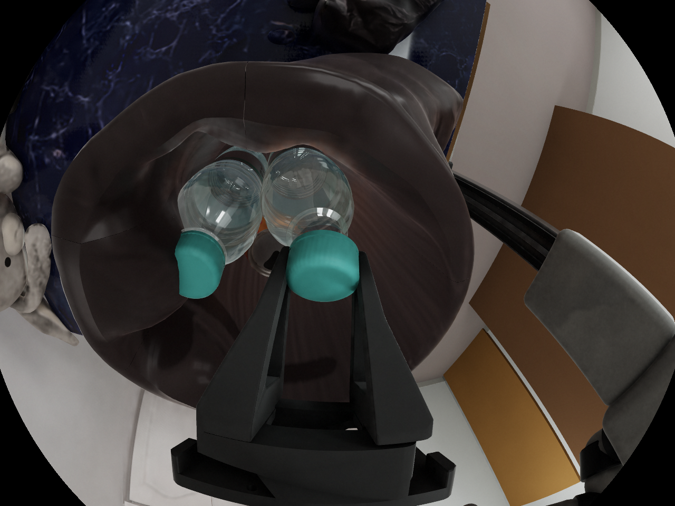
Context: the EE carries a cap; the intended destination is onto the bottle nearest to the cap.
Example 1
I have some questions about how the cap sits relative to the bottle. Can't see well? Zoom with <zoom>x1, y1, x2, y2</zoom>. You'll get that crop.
<zoom>270, 190, 390, 310</zoom>
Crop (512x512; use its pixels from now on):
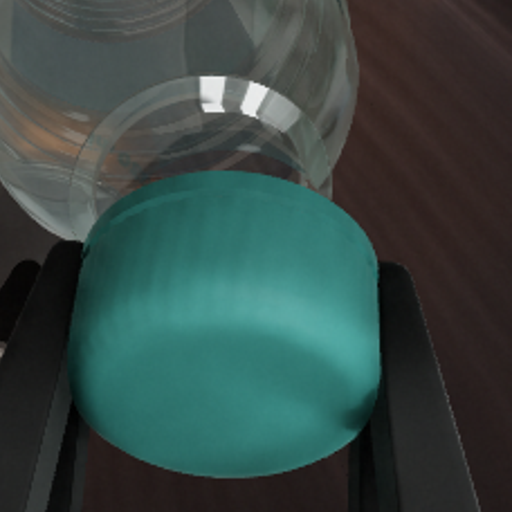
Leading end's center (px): (229, 276)
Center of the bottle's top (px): (203, 202)
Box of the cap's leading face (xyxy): [81, 168, 378, 363]
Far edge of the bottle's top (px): (236, 306)
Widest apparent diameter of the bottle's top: 268 px
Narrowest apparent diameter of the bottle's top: 231 px
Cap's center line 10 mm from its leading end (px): (224, 352)
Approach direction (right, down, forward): [-0.22, -0.53, 0.82]
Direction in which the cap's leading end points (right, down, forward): [0.01, -0.76, 0.65]
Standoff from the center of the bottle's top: 17.1 mm
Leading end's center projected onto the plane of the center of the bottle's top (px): (204, 199)
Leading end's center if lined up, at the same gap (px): (227, 279)
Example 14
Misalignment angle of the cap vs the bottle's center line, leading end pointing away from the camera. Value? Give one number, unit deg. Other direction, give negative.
-13
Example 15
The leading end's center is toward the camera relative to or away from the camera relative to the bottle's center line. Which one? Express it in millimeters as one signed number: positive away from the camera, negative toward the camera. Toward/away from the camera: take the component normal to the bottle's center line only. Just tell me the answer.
-0.3
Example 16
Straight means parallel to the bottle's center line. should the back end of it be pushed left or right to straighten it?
right
